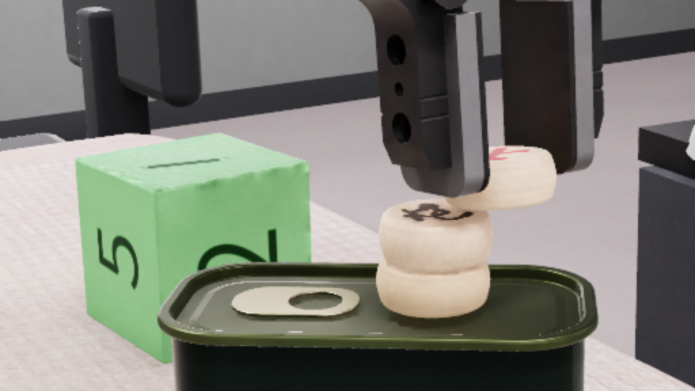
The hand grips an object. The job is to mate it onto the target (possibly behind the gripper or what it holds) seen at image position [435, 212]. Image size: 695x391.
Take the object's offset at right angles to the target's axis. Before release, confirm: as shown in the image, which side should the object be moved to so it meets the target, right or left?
Left
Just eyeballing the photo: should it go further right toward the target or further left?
It should go further left.
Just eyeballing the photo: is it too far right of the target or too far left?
It's too far right.
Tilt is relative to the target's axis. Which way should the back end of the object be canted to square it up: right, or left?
It should be canted right.
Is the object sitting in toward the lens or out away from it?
out
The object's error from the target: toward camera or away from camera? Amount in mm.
Away from camera, 3 mm.
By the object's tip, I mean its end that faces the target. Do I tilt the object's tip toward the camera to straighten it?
No.
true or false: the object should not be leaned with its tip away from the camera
false
